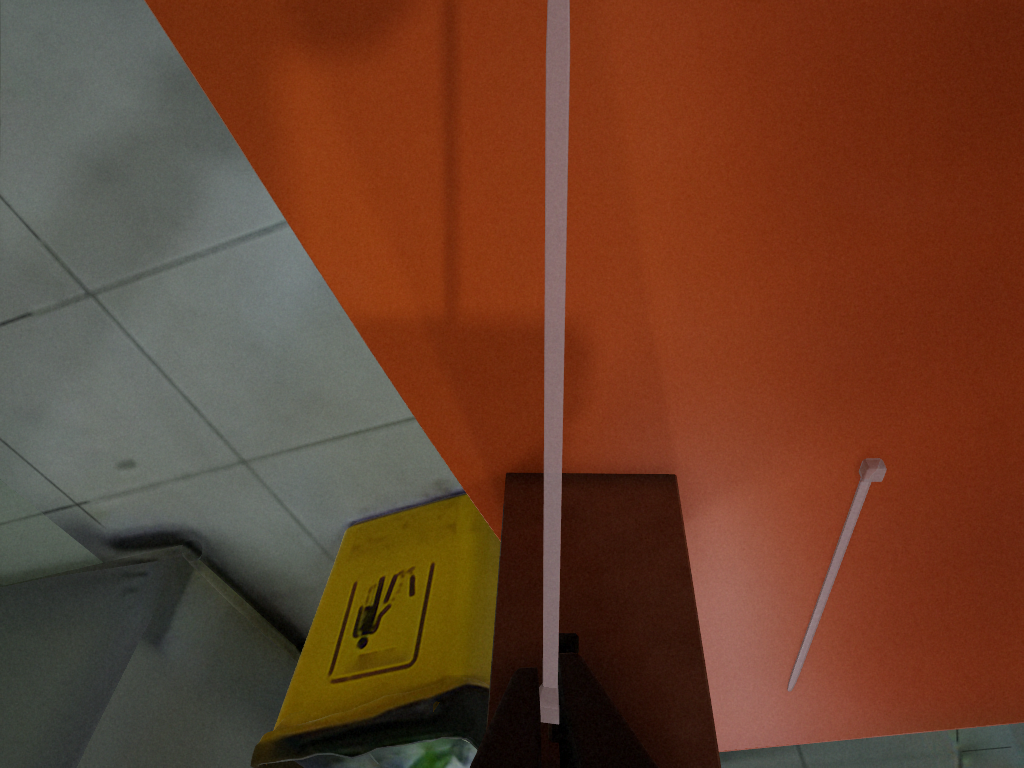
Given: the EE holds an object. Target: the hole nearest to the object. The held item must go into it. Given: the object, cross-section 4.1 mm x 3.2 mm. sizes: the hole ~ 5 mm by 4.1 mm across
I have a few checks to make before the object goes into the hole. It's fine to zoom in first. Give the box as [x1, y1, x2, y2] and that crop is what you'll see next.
[400, 458, 710, 768]
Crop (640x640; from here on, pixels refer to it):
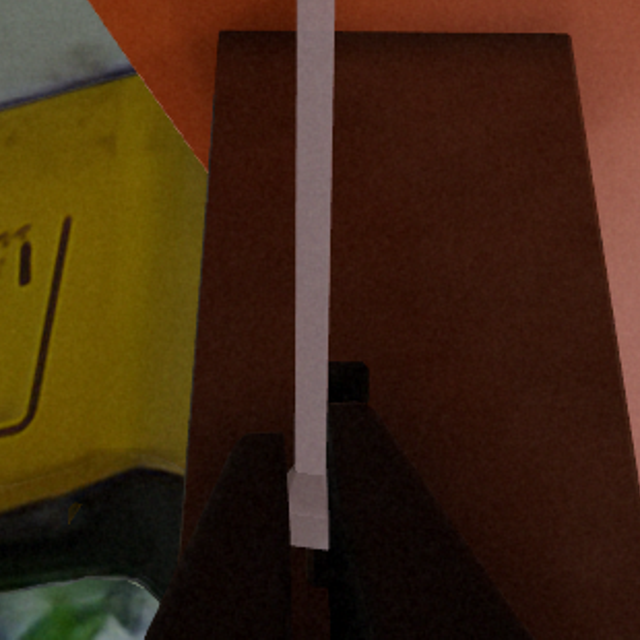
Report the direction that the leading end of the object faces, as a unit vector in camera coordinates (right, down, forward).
[0.02, 0.87, 0.49]
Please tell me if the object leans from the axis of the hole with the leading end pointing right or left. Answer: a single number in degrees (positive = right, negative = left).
-1
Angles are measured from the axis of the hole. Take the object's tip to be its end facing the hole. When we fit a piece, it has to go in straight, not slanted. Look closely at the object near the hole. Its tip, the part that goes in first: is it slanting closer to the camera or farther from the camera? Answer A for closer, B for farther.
A
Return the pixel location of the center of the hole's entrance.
x=339, y=560
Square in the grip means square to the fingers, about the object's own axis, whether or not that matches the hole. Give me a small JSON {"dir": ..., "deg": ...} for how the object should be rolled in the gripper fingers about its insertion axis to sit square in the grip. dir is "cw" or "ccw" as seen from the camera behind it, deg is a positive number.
{"dir": "ccw", "deg": 9}
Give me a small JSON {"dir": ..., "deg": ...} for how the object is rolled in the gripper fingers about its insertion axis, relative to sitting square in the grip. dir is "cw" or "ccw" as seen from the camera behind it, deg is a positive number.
{"dir": "cw", "deg": 9}
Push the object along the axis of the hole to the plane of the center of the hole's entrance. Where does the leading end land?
x=309, y=601
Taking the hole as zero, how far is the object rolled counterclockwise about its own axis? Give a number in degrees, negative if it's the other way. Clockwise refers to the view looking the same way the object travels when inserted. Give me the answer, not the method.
-6
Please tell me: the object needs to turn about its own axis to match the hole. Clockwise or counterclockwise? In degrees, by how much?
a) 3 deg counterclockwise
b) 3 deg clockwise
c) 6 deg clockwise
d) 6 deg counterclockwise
d
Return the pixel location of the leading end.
x=308, y=533
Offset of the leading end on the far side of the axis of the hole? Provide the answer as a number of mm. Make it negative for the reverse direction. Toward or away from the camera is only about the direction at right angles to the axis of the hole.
-3.0
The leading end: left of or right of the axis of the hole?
left
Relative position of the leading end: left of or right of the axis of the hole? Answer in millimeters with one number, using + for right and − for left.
-2.3
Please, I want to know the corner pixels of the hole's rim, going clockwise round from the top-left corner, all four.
x=306, y=533, x=371, y=535, x=372, y=589, x=305, y=587
